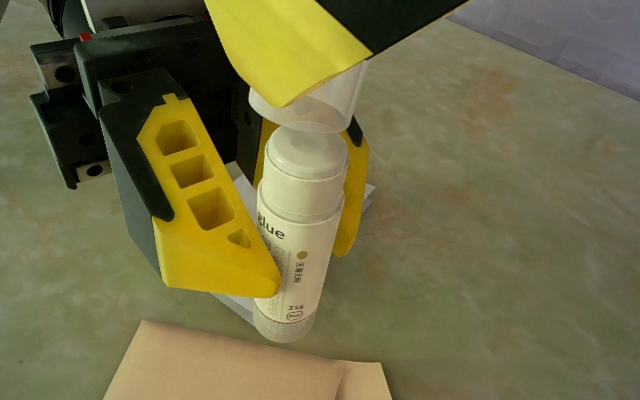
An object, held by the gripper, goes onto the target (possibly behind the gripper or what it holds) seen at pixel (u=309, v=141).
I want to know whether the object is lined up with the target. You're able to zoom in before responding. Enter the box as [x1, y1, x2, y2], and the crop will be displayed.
[210, 20, 370, 180]
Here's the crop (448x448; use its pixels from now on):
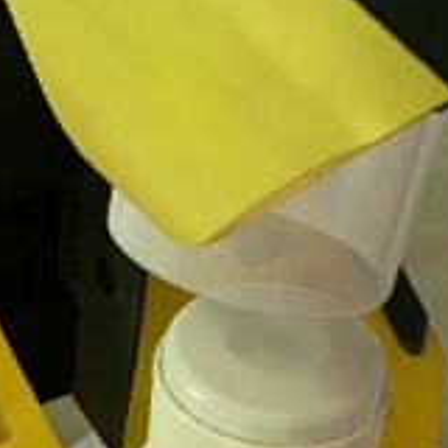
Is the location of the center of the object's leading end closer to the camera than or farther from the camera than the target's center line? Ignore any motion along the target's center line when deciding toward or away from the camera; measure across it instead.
Farther
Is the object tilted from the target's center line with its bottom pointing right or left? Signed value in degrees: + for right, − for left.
-7
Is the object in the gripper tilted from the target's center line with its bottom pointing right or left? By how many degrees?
7 degrees left
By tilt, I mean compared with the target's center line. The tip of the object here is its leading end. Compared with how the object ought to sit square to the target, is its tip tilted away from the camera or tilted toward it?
Toward it
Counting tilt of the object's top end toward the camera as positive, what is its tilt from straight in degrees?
-14°
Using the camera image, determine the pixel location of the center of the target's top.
[277, 340]
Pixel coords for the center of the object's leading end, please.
[251, 253]
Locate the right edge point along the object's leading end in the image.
[390, 289]
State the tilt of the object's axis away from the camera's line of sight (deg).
69
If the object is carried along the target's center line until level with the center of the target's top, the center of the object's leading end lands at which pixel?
[243, 324]
